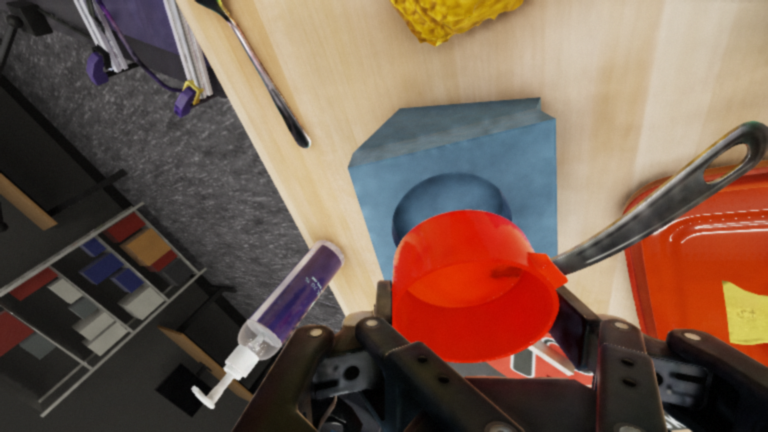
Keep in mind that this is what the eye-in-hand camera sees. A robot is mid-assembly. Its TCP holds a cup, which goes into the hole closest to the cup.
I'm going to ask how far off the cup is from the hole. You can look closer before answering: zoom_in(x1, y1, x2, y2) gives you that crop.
zoom_in(310, 120, 580, 390)
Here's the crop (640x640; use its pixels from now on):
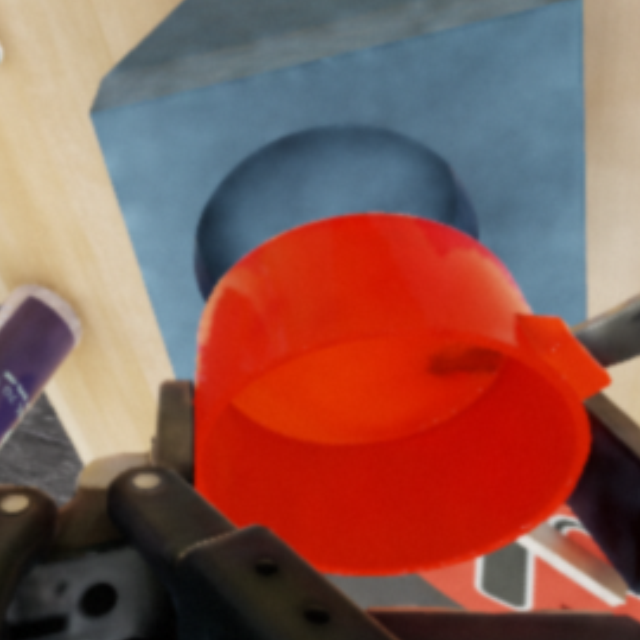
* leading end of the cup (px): (355, 337)
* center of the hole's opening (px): (334, 256)
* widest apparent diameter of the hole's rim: 287 px
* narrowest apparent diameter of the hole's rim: 241 px
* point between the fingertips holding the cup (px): (363, 410)
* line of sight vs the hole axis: 32°
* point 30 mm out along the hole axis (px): (352, 322)
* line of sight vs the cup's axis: 45°
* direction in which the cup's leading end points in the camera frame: [0.04, -0.59, 0.81]
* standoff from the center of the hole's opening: 37 mm
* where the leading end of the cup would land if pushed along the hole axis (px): (332, 254)
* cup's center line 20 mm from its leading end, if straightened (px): (372, 397)

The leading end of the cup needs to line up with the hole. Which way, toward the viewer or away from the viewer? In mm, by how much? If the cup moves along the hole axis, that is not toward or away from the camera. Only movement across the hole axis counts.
1 mm away

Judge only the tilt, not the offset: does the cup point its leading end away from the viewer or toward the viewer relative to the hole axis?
toward

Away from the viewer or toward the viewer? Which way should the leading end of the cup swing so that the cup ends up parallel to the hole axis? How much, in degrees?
7° away
